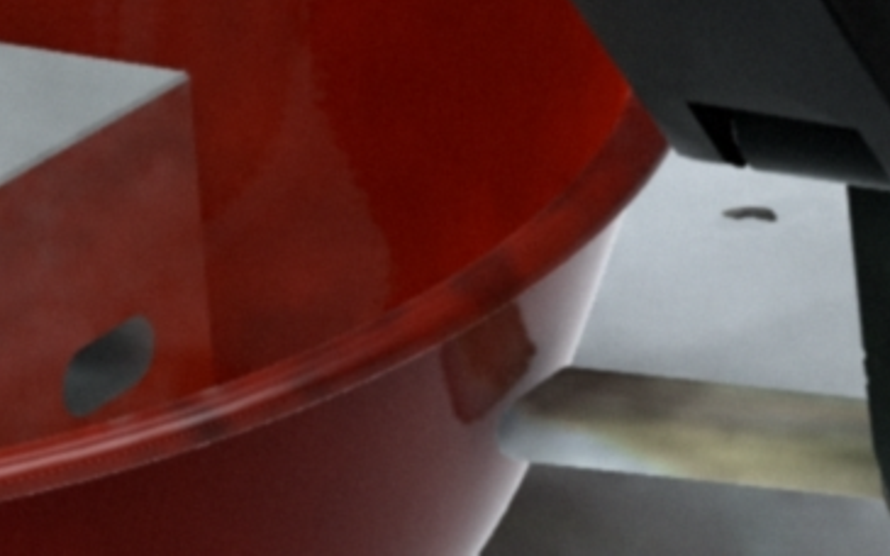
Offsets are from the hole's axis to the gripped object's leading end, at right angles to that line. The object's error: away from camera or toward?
Away from the camera.
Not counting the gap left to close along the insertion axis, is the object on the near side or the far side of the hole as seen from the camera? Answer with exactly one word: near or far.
far
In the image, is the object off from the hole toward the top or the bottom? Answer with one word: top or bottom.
top
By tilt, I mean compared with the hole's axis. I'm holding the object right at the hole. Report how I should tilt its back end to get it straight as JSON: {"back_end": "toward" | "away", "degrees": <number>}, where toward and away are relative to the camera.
{"back_end": "away", "degrees": 2}
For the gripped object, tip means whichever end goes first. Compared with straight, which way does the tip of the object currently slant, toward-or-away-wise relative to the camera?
Away from the camera
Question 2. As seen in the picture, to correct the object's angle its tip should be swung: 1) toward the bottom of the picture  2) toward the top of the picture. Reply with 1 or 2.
2
